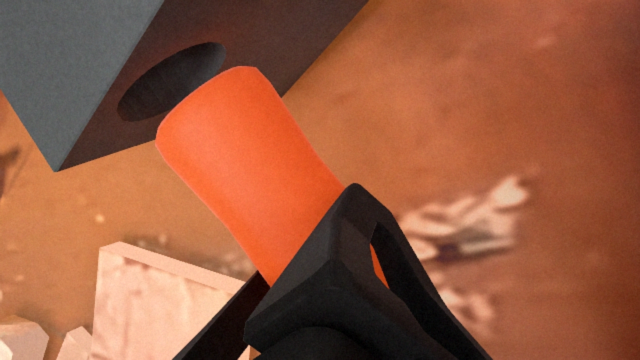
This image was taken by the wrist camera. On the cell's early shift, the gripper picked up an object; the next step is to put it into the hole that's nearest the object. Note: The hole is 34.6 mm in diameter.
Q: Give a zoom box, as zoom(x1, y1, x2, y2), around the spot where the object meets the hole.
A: zoom(30, 0, 360, 330)
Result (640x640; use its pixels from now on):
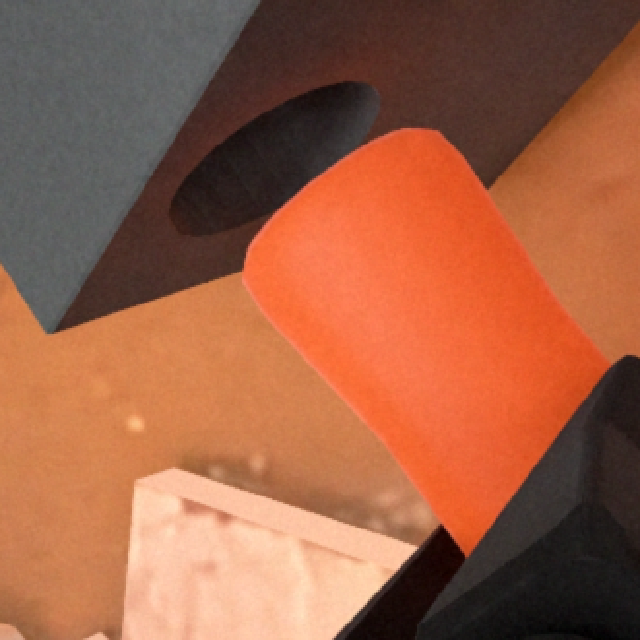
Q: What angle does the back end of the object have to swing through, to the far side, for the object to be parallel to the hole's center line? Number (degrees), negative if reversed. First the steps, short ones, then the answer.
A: If it were straight, the object would be seen about 72° from end-on
It's seen about 78° from end-on
Its back end leans 78 - 72 = 6° to the far side, so its leading end points to the near side
Answer: -6
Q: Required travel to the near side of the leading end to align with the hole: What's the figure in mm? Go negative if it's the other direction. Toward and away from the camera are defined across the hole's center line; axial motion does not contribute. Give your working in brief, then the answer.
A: Leading end at (332, 195), hole at (277, 161)
Gap along the axis ≈ 11.8 mm
Pushed straight in, it lands at (284, 125)
Its miss has a component of 26.1 px to the near side
Scale that way ≈ 2.67 px/mm
Offset = 26.1 / 2.67 = 9.8 mm
Answer: -9.8
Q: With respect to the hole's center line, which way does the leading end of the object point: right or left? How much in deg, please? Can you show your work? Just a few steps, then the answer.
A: Leading end at (332, 195)
30 mm back along its center line: (470, 370)
If it were straight, that would be at (457, 376)
The difference has a component of 14.5 px right
At about 7.58 px/mm, that's 14.5 / 7.58 = 1.9 mm
Its back end leans asin(1.9 / 30) = 4° that way, so its leading end points left
Answer: 4° left
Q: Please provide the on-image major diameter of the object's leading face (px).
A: 234
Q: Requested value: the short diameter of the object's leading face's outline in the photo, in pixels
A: 49
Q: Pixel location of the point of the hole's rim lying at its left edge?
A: (173, 230)
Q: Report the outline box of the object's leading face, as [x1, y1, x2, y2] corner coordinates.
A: [236, 119, 424, 267]
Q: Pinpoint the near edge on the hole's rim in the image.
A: (248, 122)
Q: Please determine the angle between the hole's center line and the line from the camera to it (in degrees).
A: 69
